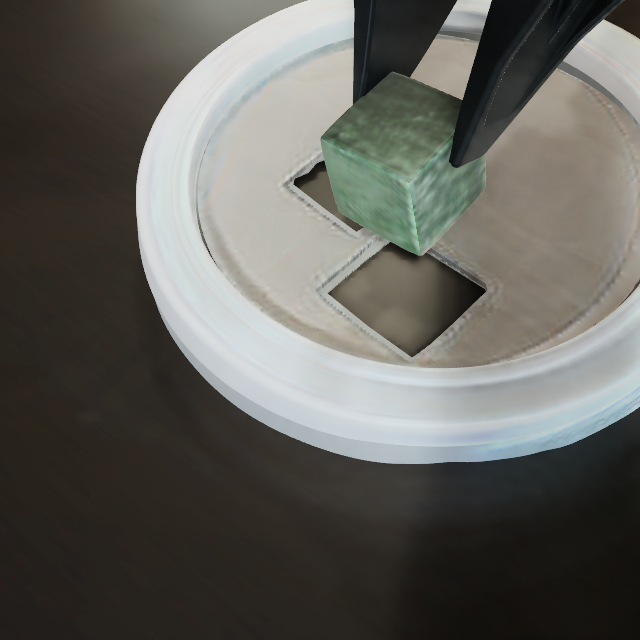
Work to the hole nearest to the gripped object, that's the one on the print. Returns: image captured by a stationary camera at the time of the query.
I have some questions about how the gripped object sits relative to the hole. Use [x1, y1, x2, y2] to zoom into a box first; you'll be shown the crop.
[180, 80, 530, 430]
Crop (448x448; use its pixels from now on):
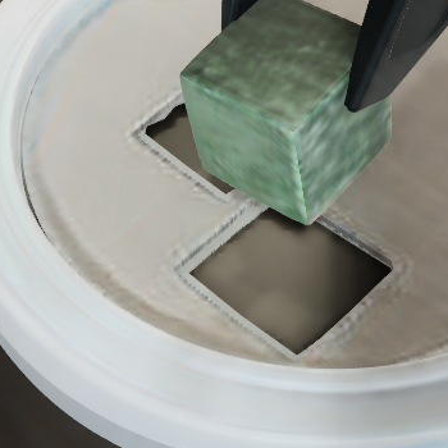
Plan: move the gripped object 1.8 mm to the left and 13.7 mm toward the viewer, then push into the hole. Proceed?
Not yet. Tilt the gripped object's top 8 degrees to the right, pivoting on its bottom. Then make that move, and guide it straight in.
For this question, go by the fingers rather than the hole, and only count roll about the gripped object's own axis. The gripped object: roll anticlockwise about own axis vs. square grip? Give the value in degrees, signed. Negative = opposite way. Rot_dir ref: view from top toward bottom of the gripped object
1
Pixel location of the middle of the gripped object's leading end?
[296, 155]
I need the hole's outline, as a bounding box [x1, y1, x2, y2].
[170, 182, 398, 364]
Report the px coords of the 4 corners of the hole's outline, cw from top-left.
[170, 271], [272, 182], [398, 264], [297, 364]
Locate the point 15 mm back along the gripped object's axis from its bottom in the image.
[288, 106]
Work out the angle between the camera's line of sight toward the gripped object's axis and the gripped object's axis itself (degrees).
42
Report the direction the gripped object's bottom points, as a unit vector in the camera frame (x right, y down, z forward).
[0.19, 0.56, 0.81]
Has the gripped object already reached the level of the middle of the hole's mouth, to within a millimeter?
No
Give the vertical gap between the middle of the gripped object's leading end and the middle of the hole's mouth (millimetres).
22.2
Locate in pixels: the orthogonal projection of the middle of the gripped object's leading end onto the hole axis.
[286, 204]
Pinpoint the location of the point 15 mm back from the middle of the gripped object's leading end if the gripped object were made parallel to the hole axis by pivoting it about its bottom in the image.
[299, 105]
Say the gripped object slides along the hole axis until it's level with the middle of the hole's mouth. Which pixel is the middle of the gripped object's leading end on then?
[294, 220]
